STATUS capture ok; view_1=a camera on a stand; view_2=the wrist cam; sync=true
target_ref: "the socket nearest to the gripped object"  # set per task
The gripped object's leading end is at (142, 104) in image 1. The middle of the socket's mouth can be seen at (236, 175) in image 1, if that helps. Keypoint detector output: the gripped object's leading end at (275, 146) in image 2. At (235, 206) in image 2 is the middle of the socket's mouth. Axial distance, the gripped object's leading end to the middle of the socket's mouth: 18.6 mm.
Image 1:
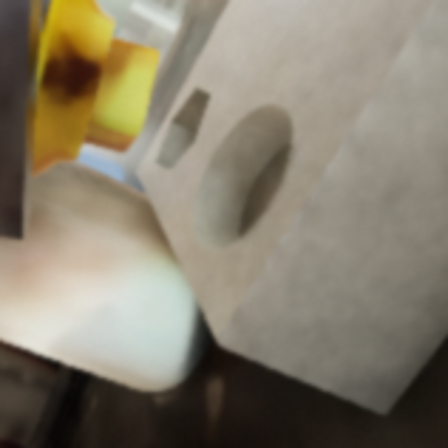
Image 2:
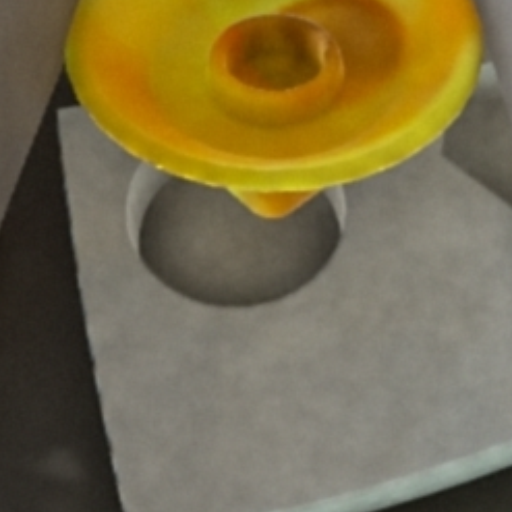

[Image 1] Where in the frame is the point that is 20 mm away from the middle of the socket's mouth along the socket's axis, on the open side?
(129, 123)

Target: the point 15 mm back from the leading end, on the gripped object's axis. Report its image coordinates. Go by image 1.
(55, 80)

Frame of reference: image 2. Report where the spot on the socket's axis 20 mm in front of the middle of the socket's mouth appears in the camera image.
(224, 122)

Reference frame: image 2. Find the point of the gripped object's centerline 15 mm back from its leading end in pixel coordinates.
(274, 37)

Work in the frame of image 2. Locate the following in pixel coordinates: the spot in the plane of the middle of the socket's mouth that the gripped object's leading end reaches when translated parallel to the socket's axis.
(278, 221)

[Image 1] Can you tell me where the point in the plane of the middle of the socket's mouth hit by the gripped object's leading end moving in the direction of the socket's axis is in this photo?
(236, 151)

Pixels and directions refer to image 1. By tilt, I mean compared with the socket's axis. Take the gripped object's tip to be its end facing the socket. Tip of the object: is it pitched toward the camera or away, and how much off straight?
Toward, 4.2°

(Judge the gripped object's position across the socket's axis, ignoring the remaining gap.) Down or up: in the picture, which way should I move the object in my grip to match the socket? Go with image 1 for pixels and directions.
down

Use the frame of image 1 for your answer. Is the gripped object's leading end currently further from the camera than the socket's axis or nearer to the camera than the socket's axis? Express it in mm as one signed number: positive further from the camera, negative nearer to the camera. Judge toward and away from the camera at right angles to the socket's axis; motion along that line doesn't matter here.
4

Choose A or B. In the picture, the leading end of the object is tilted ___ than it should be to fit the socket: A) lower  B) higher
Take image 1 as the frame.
B

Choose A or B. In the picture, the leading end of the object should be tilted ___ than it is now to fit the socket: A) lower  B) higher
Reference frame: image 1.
A
